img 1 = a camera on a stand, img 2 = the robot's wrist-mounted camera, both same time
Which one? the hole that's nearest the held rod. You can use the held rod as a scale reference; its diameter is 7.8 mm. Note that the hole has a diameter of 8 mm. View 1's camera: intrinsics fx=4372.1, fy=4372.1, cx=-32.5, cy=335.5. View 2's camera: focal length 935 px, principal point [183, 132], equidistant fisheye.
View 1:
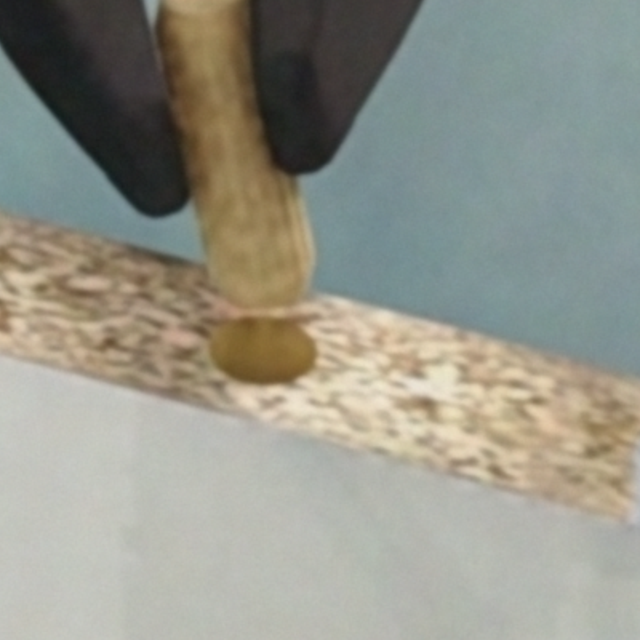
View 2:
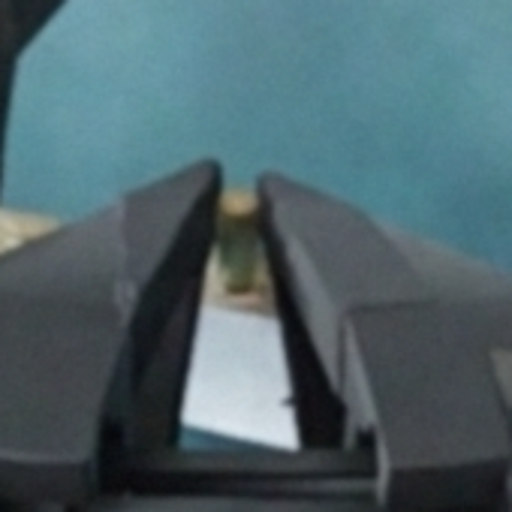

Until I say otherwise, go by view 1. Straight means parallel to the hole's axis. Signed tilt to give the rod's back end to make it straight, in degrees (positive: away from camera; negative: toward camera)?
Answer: -9°

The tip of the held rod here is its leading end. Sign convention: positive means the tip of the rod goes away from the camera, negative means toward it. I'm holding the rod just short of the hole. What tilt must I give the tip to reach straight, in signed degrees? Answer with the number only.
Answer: 9

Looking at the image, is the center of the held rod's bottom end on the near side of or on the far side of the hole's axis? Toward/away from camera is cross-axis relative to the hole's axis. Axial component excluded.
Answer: far side

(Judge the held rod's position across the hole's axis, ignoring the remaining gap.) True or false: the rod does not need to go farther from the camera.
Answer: True

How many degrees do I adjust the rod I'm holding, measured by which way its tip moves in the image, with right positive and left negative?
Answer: -15°
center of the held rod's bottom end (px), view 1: [267, 291]
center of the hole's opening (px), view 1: [263, 351]
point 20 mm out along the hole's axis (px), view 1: [283, 136]
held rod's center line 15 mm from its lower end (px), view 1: [227, 112]
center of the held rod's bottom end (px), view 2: [236, 273]
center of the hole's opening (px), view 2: [242, 280]
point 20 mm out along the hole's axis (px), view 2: [217, 210]
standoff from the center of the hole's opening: 4 mm
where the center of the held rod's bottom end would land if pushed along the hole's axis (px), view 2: [241, 287]
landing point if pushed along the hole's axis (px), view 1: [263, 334]

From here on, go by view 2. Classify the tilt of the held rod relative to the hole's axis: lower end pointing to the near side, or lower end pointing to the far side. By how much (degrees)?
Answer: 14° to the far side

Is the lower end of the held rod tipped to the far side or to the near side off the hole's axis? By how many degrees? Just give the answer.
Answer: 14° to the far side
